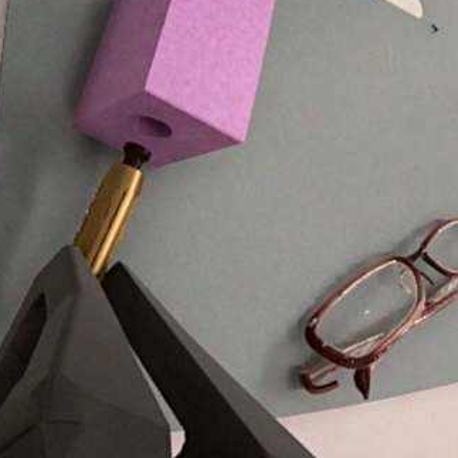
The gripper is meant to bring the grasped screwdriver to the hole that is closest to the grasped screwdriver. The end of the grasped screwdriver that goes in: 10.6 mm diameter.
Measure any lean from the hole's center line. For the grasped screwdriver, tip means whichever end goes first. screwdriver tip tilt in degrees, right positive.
7

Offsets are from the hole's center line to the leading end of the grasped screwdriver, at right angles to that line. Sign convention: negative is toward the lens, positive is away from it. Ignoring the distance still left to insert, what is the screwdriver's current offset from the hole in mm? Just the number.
1.8

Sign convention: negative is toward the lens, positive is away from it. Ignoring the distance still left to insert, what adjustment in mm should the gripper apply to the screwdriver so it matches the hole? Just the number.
-1.8

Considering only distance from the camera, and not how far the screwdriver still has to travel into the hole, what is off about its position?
It is too far from the camera

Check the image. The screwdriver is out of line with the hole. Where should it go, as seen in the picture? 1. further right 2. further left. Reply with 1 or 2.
1

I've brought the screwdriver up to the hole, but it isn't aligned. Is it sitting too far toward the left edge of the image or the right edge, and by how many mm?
The left edge, 1.0 mm

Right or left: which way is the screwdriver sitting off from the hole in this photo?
left
